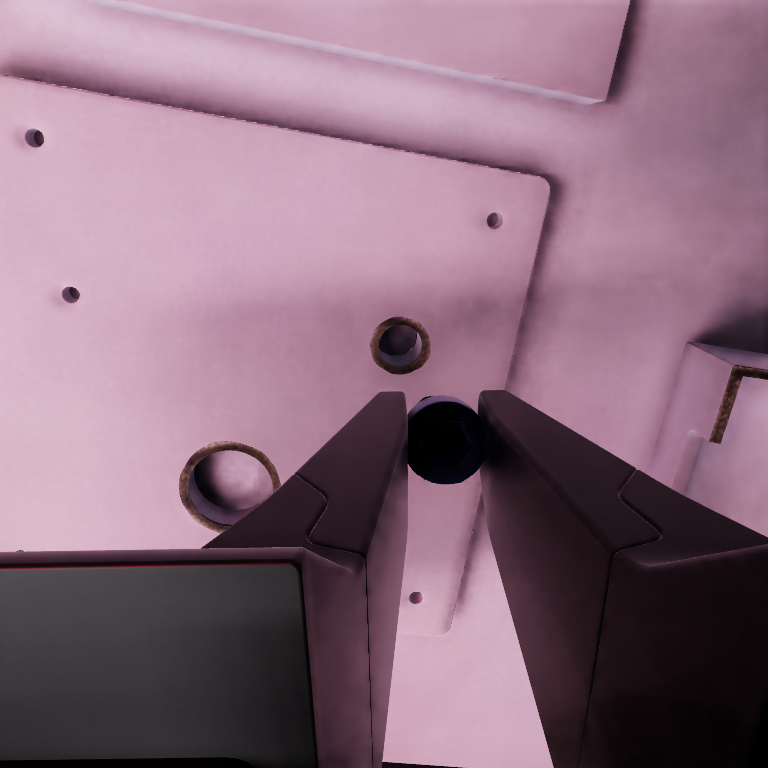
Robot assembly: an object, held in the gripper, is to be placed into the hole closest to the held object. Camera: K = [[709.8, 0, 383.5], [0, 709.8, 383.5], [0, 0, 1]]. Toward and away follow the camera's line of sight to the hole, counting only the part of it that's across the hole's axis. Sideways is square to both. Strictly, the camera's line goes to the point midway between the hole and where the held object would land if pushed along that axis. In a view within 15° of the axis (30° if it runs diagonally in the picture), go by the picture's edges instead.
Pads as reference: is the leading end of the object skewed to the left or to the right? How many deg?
0°
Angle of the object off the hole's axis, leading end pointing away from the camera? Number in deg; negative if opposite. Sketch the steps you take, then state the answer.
Leading end at (433, 416)
20 mm back along its center line: (441, 434)
If it were straight, that would be at (452, 459)
The difference has a component of 25.7 px nearer to the camera
At about 5.81 px/mm, that's 25.7 / 5.81 = 4.4 mm
Its tail end leans asin(4.4 / 20) = 13° that way, so its leading end points further from the camera
So: 13
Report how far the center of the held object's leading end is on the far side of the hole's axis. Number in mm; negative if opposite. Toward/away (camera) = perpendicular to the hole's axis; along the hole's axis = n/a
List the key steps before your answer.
Leading end at (433, 416), hole at (400, 346)
Gap along the axis ≈ 23.6 mm
Pushed straight in, it lands at (417, 380)
Its miss has a component of 37.8 px further from the camera
Scale that way ≈ 4.45 px/mm
Offset = 37.8 / 4.45 = 8.5 mm
So: 8.5
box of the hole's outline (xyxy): [378, 324, 422, 367]
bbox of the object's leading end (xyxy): [411, 395, 454, 438]
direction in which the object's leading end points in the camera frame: [0.01, -0.09, 1.00]
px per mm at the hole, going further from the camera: 4.5
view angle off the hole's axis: 15°
